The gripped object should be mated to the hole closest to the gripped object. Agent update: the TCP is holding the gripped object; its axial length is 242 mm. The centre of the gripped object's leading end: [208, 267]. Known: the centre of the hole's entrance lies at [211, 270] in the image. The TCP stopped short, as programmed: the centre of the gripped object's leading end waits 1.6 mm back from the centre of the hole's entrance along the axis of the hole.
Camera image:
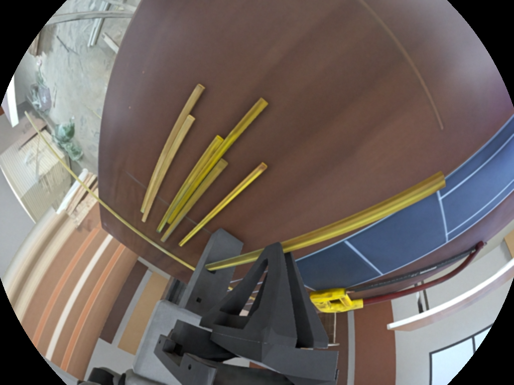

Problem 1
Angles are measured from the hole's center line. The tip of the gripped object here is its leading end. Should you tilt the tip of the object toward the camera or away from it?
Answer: toward
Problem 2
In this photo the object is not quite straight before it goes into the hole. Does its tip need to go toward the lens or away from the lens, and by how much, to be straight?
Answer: Toward the lens, 2°
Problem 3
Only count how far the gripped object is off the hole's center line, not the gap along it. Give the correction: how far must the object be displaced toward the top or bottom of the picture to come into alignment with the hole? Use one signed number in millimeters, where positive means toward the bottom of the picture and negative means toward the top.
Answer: +4.3 mm
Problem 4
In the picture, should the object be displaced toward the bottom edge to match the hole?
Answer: Yes
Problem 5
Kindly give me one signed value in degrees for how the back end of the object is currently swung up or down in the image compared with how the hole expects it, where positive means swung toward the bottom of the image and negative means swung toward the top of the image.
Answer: +6°
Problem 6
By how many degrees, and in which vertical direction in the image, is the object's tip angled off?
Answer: 6° up
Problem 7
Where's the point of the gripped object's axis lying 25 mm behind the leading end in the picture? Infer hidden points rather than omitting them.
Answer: [218, 265]
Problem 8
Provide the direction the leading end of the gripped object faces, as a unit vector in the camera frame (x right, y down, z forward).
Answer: [-0.65, 0.42, 0.63]
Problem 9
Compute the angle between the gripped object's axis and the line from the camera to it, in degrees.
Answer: 28°
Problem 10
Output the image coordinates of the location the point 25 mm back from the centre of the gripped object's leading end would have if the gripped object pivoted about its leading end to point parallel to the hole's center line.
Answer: [217, 263]
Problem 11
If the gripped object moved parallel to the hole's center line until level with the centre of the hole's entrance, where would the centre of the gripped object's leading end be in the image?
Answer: [207, 268]
